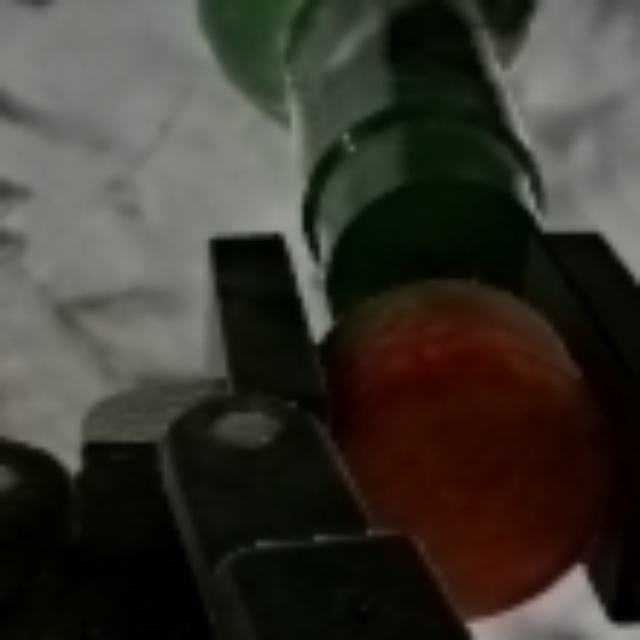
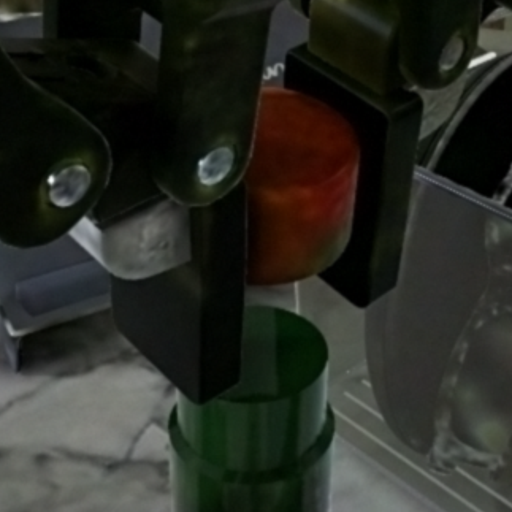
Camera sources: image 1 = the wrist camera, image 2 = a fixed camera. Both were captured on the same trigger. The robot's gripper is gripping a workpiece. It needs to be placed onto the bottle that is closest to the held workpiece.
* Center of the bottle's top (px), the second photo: (251, 351)
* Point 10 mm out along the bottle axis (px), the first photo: (453, 335)
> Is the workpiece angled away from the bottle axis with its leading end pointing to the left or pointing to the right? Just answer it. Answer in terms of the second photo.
Left
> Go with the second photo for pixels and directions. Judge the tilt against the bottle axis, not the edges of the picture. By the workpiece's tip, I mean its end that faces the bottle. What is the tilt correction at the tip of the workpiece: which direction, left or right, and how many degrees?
Right, 1.9°
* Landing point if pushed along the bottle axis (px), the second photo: (260, 338)
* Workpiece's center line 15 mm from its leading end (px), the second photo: (263, 138)
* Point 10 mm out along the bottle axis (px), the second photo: (251, 296)
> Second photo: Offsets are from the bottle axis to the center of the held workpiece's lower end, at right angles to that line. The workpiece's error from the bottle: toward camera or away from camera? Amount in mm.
Away from camera, 3 mm.
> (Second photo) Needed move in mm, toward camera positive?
3 mm
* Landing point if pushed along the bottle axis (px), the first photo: (409, 293)
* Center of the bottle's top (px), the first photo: (440, 280)
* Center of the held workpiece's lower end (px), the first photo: (433, 412)
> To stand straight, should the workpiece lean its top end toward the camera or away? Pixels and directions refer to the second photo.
away
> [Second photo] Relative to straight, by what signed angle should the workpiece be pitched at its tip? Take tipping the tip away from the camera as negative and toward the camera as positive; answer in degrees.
+8.4°
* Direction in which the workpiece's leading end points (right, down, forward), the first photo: [-0.05, -0.39, 0.92]
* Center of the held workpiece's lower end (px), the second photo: (260, 223)
